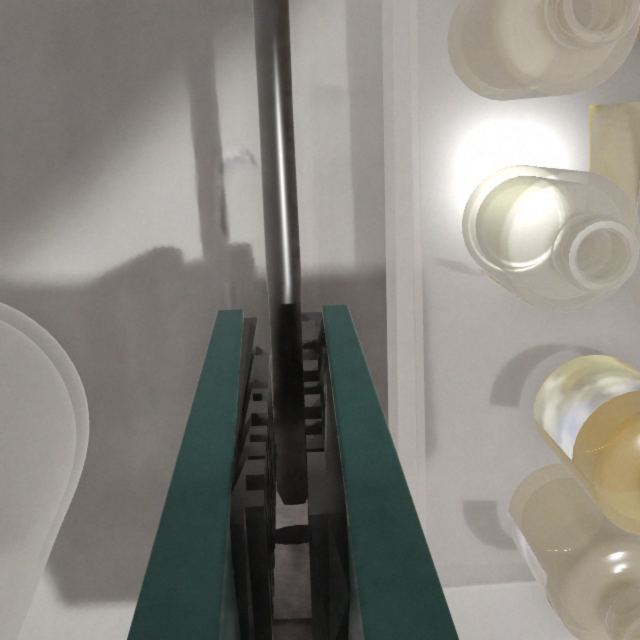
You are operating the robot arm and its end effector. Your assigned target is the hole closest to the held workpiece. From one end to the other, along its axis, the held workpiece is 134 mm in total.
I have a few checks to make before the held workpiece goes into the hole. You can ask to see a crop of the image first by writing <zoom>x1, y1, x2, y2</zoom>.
<zoom>160, 330, 450, 620</zoom>
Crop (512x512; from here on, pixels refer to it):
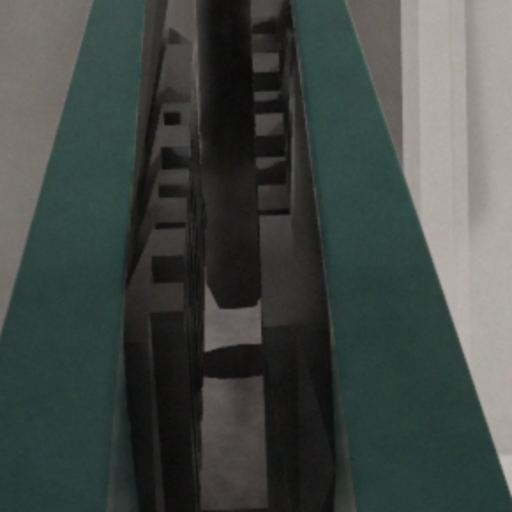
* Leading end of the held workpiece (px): x=237, y=306
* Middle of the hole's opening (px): x=242, y=360
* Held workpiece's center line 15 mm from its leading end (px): x=231, y=167
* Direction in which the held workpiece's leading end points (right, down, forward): [0.03, 0.96, 0.27]
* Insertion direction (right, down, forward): [0.04, 0.97, 0.25]
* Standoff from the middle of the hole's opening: 2.4 mm
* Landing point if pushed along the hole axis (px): x=238, y=328
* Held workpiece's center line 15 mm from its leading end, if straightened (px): x=230, y=165
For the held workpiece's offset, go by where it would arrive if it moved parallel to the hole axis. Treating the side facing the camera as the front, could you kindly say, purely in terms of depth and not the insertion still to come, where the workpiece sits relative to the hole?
Behind it
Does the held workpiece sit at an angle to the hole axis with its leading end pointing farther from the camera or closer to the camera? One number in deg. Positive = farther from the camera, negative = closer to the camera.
1
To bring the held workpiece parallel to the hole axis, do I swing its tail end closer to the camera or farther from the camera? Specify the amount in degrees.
1° farther
